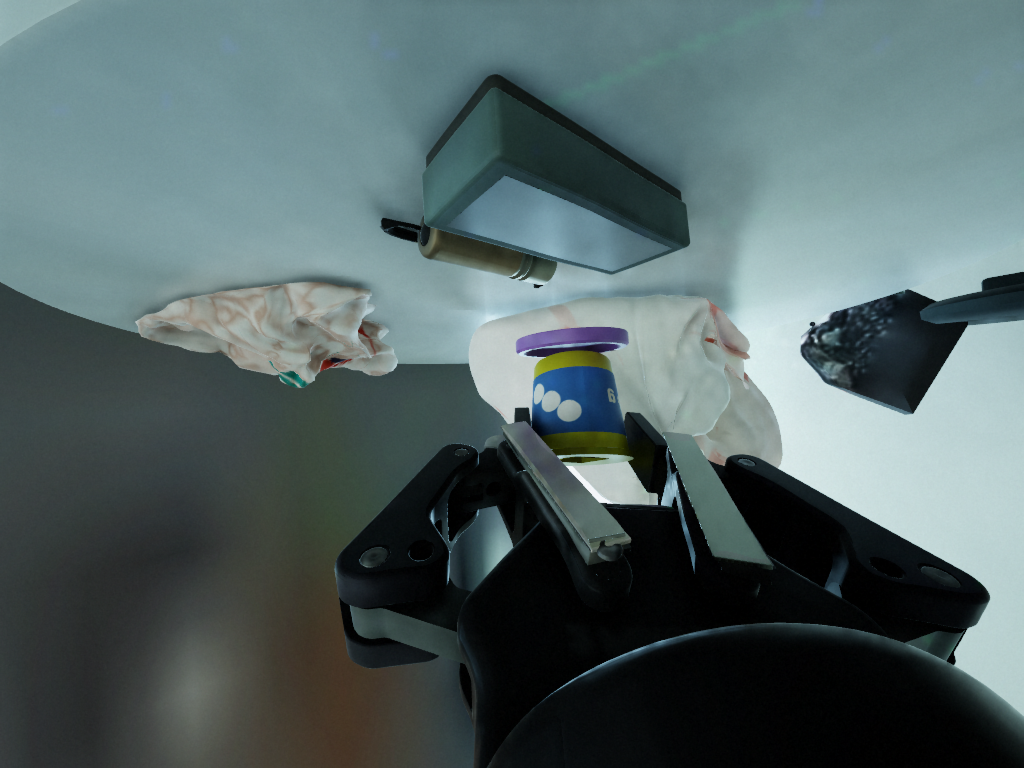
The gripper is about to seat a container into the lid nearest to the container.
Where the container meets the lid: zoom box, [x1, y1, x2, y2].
[480, 320, 680, 520]
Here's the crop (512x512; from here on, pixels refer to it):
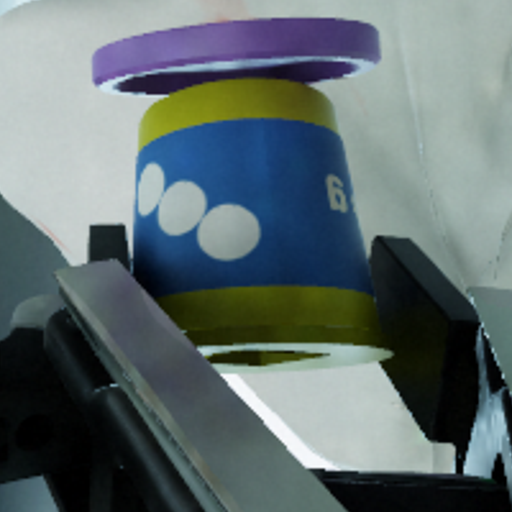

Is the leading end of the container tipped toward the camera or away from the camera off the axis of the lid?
away

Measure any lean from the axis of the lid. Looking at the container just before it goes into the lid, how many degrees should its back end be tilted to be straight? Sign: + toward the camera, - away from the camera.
-18°

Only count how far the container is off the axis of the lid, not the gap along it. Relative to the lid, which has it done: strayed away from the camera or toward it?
away

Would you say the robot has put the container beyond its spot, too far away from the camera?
Yes

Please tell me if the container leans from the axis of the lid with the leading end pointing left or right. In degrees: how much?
1 degree left
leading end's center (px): (234, 116)
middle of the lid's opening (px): (232, 79)
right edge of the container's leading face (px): (335, 109)
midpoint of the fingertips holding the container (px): (240, 270)
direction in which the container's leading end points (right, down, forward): [-0.01, -0.94, 0.33]
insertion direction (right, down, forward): [-0.05, -1.00, 0.03]
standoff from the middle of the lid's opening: 6.0 mm
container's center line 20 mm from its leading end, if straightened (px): (241, 218)
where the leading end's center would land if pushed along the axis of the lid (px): (233, 86)
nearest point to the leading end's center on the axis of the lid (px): (234, 111)
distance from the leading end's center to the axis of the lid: 12.7 mm
